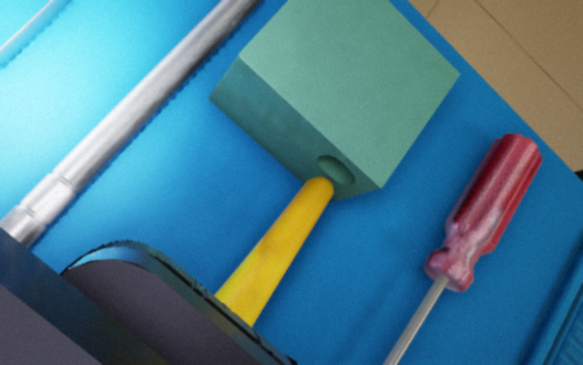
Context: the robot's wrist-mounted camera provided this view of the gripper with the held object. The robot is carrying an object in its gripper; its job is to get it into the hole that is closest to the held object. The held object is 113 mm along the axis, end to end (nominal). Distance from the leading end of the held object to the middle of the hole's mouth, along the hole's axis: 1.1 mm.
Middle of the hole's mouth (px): (336, 170)
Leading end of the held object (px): (324, 182)
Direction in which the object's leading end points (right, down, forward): [0.57, -0.73, 0.37]
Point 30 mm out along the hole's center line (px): (262, 268)
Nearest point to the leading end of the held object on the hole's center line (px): (333, 173)
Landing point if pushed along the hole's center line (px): (326, 179)
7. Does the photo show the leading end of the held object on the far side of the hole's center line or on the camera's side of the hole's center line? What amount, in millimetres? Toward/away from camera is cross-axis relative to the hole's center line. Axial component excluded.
8.1 mm to the far side
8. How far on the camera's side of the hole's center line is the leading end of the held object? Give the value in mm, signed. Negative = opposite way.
-8.1
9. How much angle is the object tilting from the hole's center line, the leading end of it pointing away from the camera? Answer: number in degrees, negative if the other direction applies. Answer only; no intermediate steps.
1
